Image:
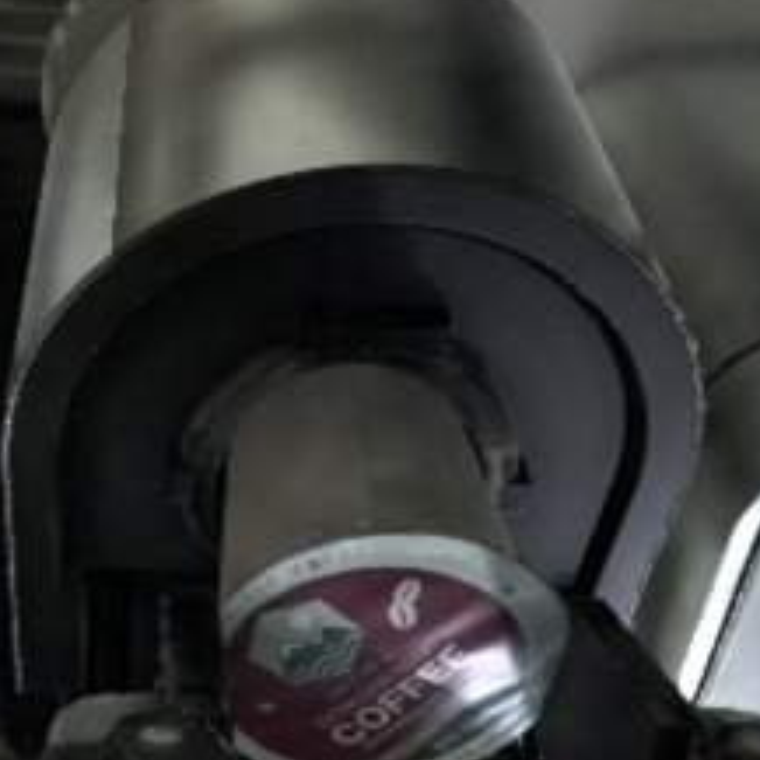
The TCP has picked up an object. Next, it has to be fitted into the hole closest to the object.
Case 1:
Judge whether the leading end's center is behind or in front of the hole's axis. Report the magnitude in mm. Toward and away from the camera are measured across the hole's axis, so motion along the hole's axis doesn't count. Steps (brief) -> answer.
Leading end at x=345, y=458, hole at x=348, y=495
Gap along the axis ≈ 6.7 mm
Pushed straight in, it lands at x=342, y=431
Its miss has a component of 63.8 px toward the viewer
Scale that way ≈ 4.52 px/mm
Offset = 63.8 / 4.52 = 14.1 mm
Final answer: 14.1 mm in front
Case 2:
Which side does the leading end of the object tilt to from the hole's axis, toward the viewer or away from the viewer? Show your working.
If it were straight, the object would be seen about 41° from end-on
It's seen about 40° from end-on
Its tail end leans 41 - 40 = 1° toward the viewer, so its leading end points away from the viewer
Final answer: away
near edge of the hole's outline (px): x=334, y=388
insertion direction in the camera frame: [0.00, -0.70, 0.72]
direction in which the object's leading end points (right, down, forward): [-0.01, -0.68, 0.74]
